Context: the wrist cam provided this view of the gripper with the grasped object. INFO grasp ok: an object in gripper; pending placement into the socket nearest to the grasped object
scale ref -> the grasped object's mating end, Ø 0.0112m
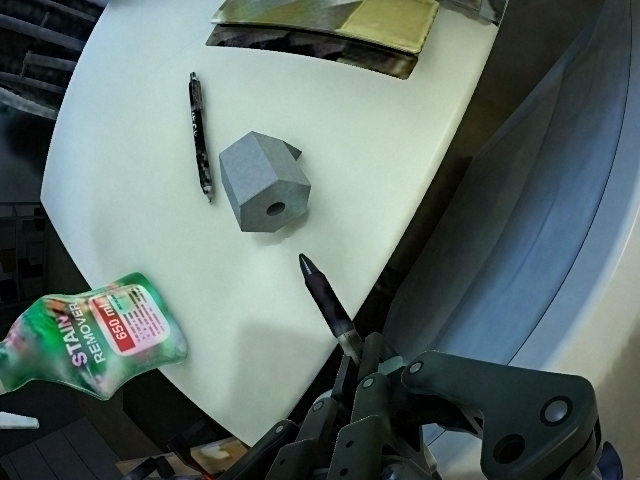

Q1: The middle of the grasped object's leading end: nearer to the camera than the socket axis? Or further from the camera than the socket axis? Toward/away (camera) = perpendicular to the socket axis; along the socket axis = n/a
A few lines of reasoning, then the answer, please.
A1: Leading end at [300, 254], socket at [275, 209]
Gap along the axis ≈ 31.8 mm
Pushed straight in, it lands at [277, 210]
Its miss has a component of 2.1 px further from the camera
Scale that way ≈ 0.95 px/mm
Offset = 2.1 / 0.95 = 2.2 mm
Answer: Further

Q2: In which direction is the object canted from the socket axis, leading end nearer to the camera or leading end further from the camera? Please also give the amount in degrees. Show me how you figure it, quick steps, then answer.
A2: If it were straight, the object would be seen about 66° from end-on
It's seen about 64° from end-on
Its back end leans 66 - 64 = 2° nearer to the camera, so its leading end points further from the camera
Answer: 2° further
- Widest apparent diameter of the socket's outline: 20 px
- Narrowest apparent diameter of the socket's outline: 11 px
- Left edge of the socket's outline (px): [266, 214]
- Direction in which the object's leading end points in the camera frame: [-0.46, -0.76, 0.45]
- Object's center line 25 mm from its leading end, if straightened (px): [322, 294]
